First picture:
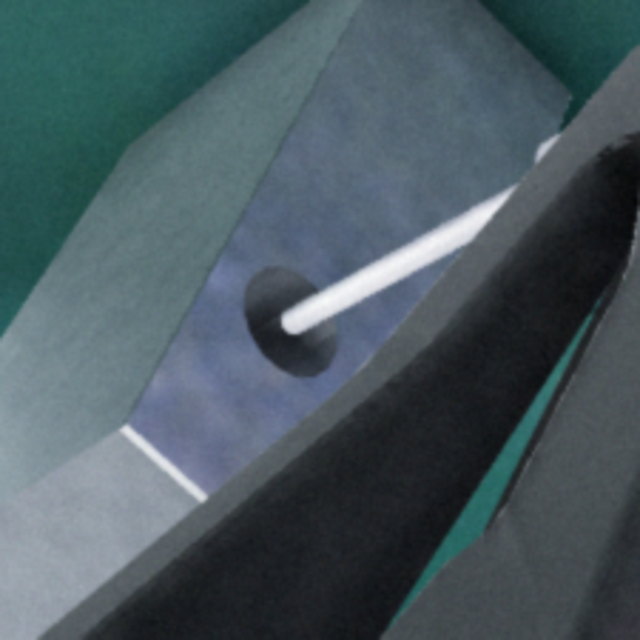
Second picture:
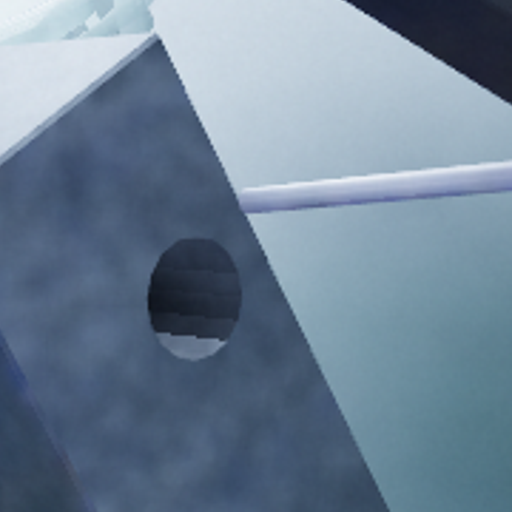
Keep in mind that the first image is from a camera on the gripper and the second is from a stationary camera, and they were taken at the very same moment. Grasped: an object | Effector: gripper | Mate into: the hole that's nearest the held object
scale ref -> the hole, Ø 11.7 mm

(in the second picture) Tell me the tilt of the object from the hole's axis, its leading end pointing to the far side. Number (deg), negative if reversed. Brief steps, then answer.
If it were straight, the object would be seen about 44° from end-on
It's seen about 41° from end-on
Its rear end leans 44 - 41 = 3° to the near side, so its leading end points to the far side
So: 3

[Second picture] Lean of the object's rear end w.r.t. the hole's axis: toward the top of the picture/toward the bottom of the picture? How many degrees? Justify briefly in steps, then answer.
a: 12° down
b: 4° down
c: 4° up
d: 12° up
Leading end at (245, 201)
20 mm back along its center line: (410, 187)
If it were straight, that would be at (421, 205)
The difference has a component of 17.8 px toward the top of the picture
At about 12.31 px/mm, that's 17.8 / 12.31 = 1.4 mm
Its rear end leans asin(1.4 / 20) = 4° that way, so its leading end points toward the bottom of the picture
So: c

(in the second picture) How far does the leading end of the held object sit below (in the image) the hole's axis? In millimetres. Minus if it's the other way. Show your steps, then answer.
Leading end at (245, 201), hole at (195, 297)
Gap along the axis ≈ 8.5 mm
Pushed straight in, it lands at (181, 199)
Its miss has a component of 97.1 px toward the top of the picture
Scale that way ≈ 10.55 px/mm
Offset = 97.1 / 10.55 = 9.2 mm
So: -9.2

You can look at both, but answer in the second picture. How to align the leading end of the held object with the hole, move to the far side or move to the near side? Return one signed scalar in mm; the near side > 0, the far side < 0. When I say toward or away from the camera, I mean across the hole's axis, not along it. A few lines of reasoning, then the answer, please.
The second picture: leading end at (245, 201), hole at (195, 297)
The first picture: leading end at (289, 323), hole at (291, 321)
Let g be the gap along the axis, d the offset away from the second picture's camera, and s the offset downward in the second picture
s ≈ -9.2 mm
In the second picture it looks 3.7 mm out along the axis: 0.67 g + 0.74 d + 0.03 s = 3.7
In the first picture it looks 0.1 mm across the axis (down is positive): -0.97 d + 0.24 s = 0.1
Solving: g = 8.6 mm, d = -2.4 mm
So: -2.4
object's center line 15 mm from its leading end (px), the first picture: (391, 267)
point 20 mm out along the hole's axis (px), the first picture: (425, 235)
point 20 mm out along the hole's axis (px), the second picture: (356, 312)
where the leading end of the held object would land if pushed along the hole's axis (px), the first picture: (233, 359)
